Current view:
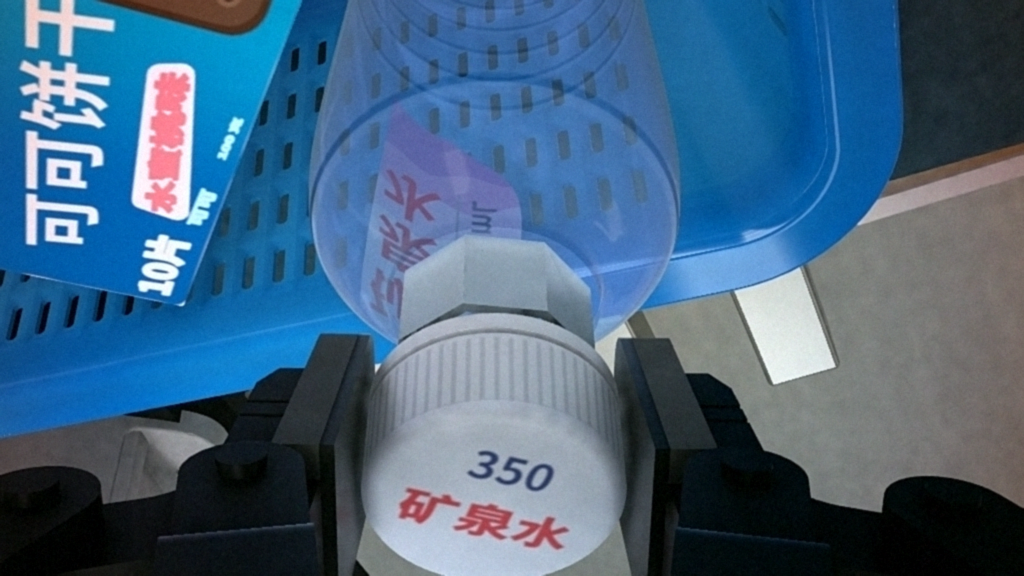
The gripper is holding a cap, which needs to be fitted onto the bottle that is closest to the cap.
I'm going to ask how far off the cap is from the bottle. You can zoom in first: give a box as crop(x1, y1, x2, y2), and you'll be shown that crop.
crop(320, 246, 650, 576)
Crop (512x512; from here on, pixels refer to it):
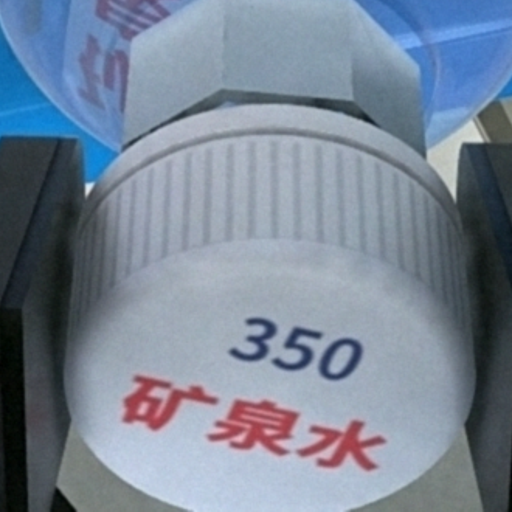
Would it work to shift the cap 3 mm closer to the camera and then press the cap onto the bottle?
Not yet. Tilt the cap's rear end 3° farther from the camera, pivoting on its leading end. Then make that move, and push it straight on.
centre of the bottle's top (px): [269, 202]
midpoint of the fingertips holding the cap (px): [270, 271]
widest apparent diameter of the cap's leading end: 386 px
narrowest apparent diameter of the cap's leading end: 273 px
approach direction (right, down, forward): [-0.01, -0.68, 0.74]
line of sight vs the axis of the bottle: 47°
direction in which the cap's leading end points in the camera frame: [-0.01, -0.63, 0.77]
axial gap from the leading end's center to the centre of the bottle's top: 2 mm
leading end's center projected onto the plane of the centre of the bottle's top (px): [270, 228]
